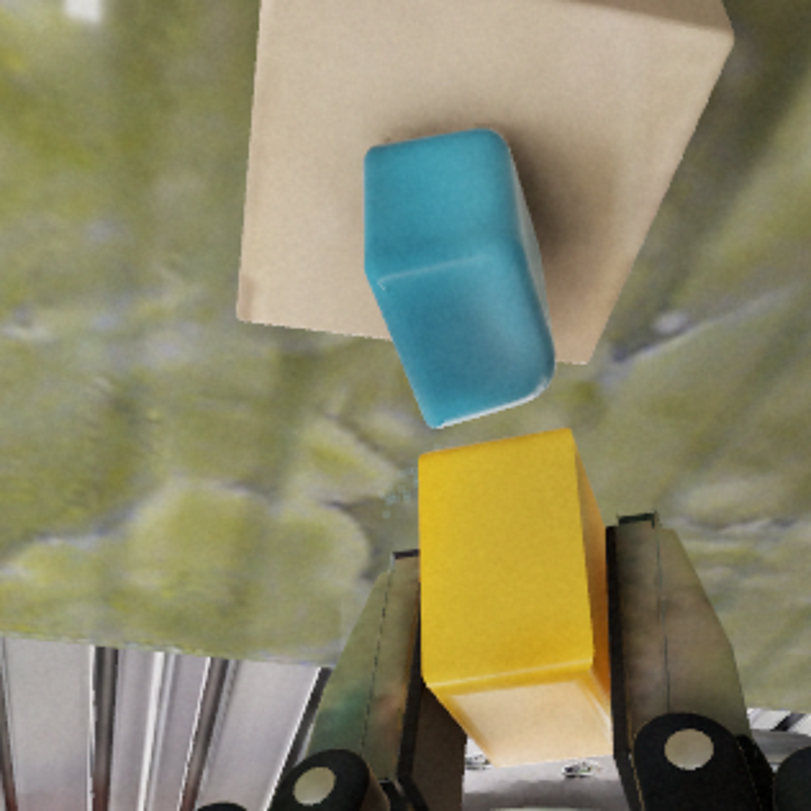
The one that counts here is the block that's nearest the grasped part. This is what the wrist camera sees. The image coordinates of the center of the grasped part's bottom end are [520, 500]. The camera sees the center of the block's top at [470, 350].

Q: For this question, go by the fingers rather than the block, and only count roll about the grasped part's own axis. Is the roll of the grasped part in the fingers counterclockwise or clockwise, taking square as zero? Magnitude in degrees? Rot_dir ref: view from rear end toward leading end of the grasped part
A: 0°
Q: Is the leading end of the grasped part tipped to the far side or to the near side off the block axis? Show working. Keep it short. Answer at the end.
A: Leading end at [520, 500]
30 mm back along its center line: [535, 716]
If it were straight, that would be at [543, 703]
The difference has a component of 14.3 px to the far side
At about 3.77 px/mm, that's 14.3 / 3.77 = 3.8 mm
Its rear end leans asin(3.8 / 30) = 7° that way, so its leading end points to the near side
So: near side
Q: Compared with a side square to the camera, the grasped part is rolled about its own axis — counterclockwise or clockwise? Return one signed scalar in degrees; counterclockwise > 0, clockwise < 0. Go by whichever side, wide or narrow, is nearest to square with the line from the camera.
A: 11
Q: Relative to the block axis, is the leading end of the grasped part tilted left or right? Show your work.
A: Leading end at [520, 500]
30 mm back along its center line: [535, 716]
If it were straight, that would be at [543, 703]
The difference has a component of 9.1 px left
At about 8.48 px/mm, that's 9.1 / 8.48 = 1.1 mm
Its rear end leans asin(1.1 / 30) = 2° that way, so its leading end points right
So: right
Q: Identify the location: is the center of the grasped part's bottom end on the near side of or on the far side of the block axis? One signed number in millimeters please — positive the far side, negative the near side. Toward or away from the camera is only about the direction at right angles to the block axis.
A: 12.3
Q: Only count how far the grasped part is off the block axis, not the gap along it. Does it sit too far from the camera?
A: Yes.
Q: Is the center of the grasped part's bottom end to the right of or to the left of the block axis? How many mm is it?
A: right, 4.5 mm
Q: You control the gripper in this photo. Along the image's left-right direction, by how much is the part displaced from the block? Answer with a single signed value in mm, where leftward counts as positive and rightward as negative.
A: -4.5 mm
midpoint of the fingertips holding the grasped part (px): [536, 571]
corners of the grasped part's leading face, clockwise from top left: [412, 448], [569, 418], [612, 543], [482, 564]
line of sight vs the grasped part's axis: 60°
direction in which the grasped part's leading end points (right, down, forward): [-0.03, -0.89, 0.46]
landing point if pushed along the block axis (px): [510, 409]
